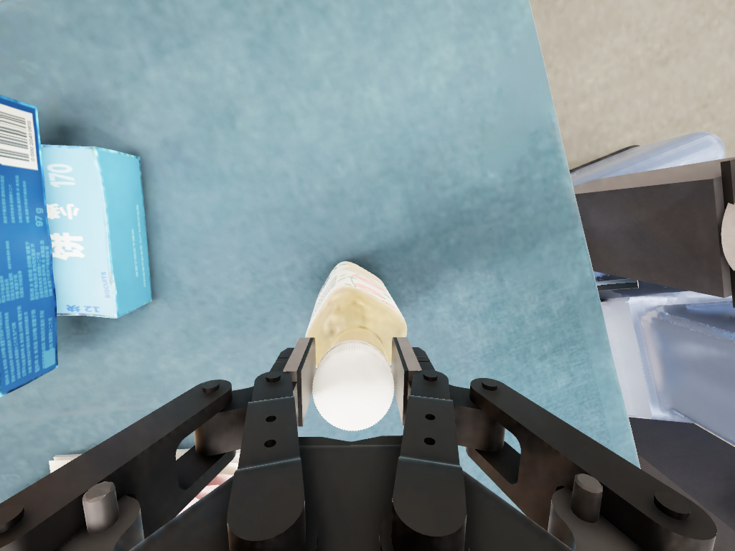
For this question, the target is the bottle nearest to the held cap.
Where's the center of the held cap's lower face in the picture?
(353, 378)
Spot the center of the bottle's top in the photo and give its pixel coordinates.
(358, 369)
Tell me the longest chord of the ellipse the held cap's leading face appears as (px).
79 px
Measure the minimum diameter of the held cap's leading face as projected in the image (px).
76 px
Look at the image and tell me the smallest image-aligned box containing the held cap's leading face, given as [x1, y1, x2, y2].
[315, 340, 391, 418]
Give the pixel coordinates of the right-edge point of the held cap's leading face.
(391, 375)
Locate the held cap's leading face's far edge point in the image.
(356, 418)
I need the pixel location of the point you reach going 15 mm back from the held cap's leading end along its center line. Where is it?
(353, 386)
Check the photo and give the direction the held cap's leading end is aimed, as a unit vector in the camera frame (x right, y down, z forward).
[-0.04, 0.09, 1.00]
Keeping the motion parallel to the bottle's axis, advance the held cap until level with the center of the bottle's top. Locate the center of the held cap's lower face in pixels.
(353, 370)
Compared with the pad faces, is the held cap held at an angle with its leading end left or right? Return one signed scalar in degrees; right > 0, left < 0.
0
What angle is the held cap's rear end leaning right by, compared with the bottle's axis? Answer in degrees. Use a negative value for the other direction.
-1
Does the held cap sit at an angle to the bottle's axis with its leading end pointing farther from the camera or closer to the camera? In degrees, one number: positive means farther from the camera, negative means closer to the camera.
15
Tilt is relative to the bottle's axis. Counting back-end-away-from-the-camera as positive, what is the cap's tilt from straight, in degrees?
-15 degrees
